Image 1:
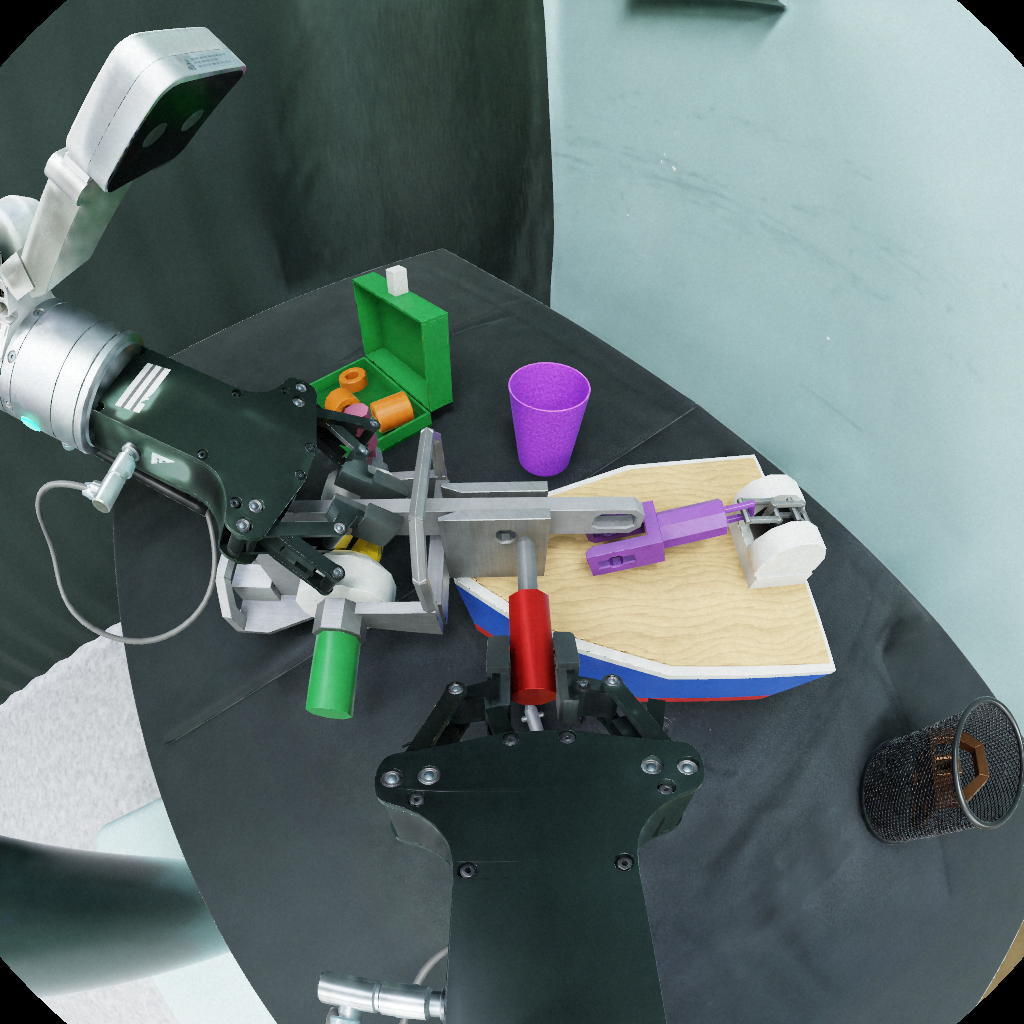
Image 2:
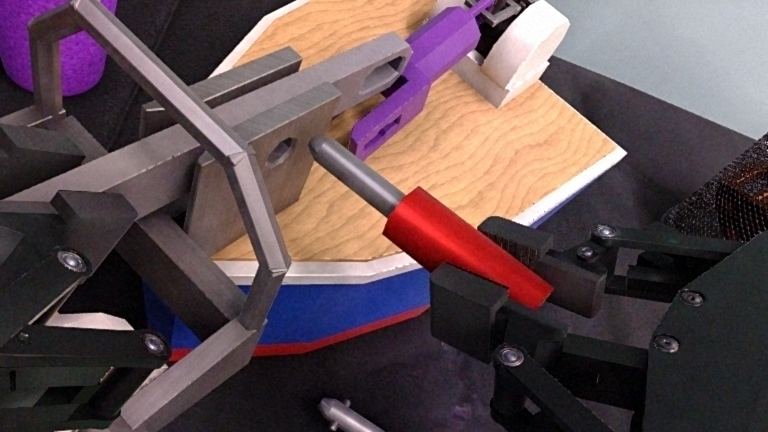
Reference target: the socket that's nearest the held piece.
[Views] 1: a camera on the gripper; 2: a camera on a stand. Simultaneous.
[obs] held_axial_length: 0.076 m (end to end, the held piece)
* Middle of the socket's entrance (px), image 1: [505, 536]
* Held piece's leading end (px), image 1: [524, 538]
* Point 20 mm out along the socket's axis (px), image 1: [506, 574]
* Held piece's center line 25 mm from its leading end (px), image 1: [527, 583]
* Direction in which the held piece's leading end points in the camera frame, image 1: [-0.03, -0.71, 0.70]
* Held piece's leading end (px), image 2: [312, 140]
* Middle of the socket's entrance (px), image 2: [281, 152]
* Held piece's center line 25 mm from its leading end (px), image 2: [379, 193]
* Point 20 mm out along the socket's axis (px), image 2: [331, 200]
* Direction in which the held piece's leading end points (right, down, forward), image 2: [-0.75, -0.60, 0.28]
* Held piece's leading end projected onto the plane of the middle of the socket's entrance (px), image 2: [305, 134]
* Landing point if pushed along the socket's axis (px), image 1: [524, 533]
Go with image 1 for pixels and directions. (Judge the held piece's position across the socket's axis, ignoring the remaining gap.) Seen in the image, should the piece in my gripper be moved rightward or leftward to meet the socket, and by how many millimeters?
Leftward, 8.6 mm
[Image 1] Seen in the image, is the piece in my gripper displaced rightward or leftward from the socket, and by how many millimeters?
Rightward, 8.6 mm
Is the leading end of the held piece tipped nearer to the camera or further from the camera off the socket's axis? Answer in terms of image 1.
Further
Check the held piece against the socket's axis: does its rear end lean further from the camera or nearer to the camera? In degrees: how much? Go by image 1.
7° nearer
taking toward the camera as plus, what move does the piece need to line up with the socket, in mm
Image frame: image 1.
-2.5 mm
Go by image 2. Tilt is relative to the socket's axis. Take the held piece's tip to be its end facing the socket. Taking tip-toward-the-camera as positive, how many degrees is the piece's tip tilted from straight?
-6 degrees
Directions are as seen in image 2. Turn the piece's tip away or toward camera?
toward
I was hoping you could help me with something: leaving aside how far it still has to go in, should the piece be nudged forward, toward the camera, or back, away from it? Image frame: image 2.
forward
